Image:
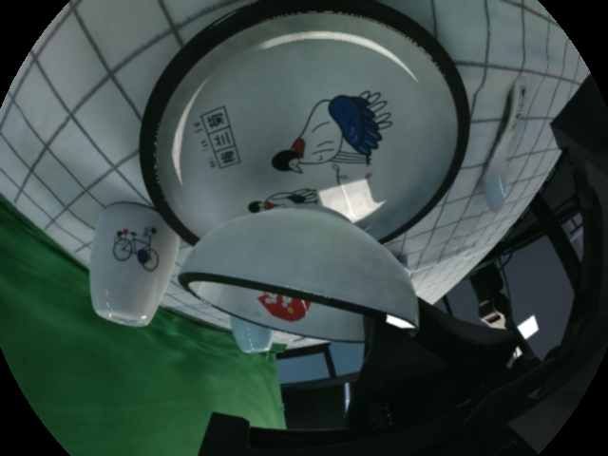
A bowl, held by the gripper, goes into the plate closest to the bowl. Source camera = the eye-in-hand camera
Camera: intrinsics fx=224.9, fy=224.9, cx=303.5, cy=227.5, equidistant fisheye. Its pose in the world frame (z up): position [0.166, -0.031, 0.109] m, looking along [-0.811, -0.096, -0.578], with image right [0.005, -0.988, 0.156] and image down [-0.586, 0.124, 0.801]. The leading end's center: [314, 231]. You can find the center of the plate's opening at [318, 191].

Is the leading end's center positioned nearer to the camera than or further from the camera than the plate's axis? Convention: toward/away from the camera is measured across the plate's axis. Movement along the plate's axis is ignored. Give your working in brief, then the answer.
Leading end at [314, 231], plate at [318, 191]
Gap along the axis ≈ 13.3 mm
Pushed straight in, it lands at [310, 213]
Its miss has a component of 18.8 px further from the camera
Scale that way ≈ 1.15 px/mm
Offset = 18.8 / 1.15 = 16.3 mm
Answer: Further
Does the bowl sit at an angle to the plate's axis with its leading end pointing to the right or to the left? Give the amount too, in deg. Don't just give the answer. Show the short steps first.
Leading end at [314, 231]
50 mm back along its center line: [293, 319]
If it were straight, that would be at [333, 318]
The difference has a component of 39.4 px to the left
At about 2.14 px/mm, that's 39.4 / 2.14 = 18.4 mm
Its back end leans asin(18.4 / 50) = 22° that way, so its leading end points to the right
Answer: Right, 22°
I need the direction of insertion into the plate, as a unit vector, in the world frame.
[0.00, 0.00, -1.00]
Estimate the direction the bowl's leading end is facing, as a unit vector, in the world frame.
[0.05, -0.37, -0.93]
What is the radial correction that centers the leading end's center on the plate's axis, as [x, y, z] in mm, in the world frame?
[17.5, -4.1, 0.0]
